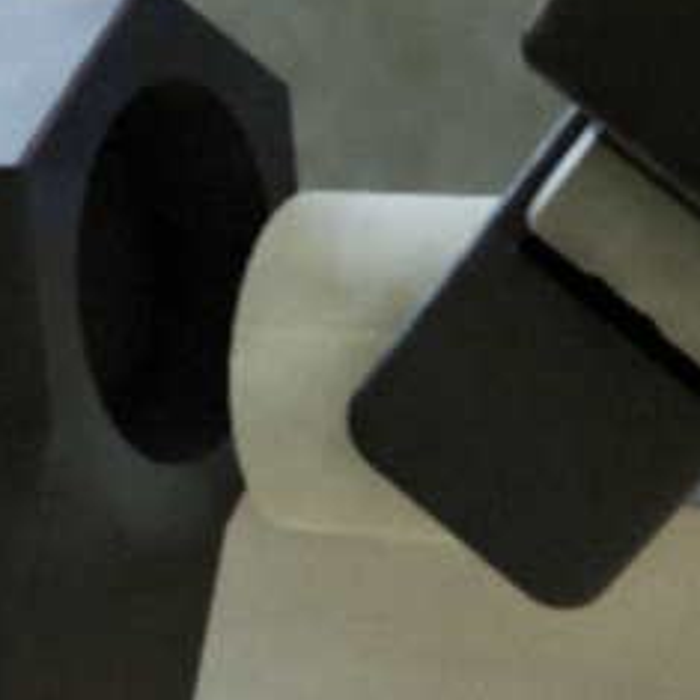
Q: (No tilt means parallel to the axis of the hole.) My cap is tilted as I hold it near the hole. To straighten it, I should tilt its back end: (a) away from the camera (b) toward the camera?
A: b
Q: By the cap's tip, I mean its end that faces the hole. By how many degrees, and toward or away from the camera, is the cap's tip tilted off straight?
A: 4 degrees, toward the camera.
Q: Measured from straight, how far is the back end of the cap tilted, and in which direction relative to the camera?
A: 4°, away from the camera
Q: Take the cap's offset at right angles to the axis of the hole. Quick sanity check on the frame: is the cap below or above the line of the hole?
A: Below
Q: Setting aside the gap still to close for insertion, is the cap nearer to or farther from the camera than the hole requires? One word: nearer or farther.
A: farther
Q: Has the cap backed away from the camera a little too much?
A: Yes
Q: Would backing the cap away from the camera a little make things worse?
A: Yes
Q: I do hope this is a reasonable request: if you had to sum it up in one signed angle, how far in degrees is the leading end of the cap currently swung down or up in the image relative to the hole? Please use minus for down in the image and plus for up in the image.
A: +3°
